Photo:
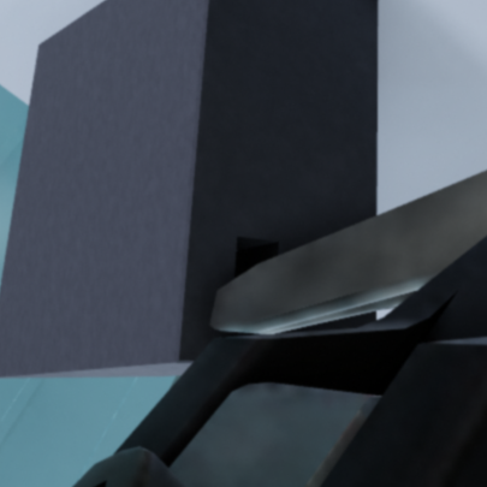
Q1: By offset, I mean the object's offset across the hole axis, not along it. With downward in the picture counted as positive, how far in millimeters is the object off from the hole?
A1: +2.8 mm

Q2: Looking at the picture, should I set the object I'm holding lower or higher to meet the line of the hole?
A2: higher

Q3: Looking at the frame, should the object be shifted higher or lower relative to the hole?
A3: Higher

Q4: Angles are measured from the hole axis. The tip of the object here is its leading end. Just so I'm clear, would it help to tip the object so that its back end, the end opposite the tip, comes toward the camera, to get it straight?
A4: Yes

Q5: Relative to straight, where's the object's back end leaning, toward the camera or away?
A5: It's leaning away from the camera.

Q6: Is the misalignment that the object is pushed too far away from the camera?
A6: No

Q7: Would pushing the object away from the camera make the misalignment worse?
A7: No

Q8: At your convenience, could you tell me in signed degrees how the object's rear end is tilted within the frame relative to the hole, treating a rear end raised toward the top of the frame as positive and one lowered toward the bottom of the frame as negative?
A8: +5°

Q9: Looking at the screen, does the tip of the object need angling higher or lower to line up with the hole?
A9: Higher

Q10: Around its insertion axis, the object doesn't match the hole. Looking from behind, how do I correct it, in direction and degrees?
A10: Counter-clockwise by 14°
